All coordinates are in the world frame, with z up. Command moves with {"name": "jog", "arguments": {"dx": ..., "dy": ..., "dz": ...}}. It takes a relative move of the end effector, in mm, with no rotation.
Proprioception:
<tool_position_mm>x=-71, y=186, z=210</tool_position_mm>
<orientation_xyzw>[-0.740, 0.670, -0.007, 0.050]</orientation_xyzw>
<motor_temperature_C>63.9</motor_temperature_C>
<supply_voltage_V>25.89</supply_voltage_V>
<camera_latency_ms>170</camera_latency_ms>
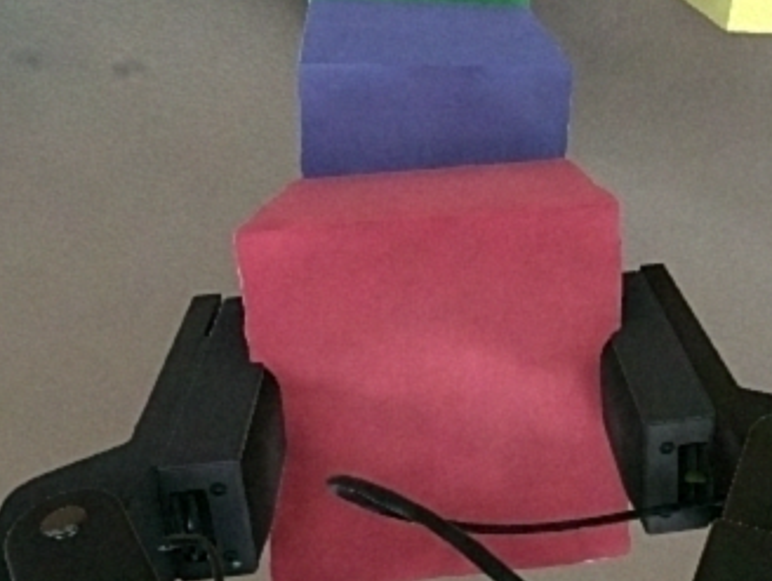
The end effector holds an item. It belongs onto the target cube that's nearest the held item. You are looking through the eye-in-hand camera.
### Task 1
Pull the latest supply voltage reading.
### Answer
25.89 V

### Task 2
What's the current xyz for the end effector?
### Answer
x=-71, y=186, z=210

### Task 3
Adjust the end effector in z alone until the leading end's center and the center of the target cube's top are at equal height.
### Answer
{"name": "jog", "arguments": {"dx": 0, "dy": 0, "dz": -10}}
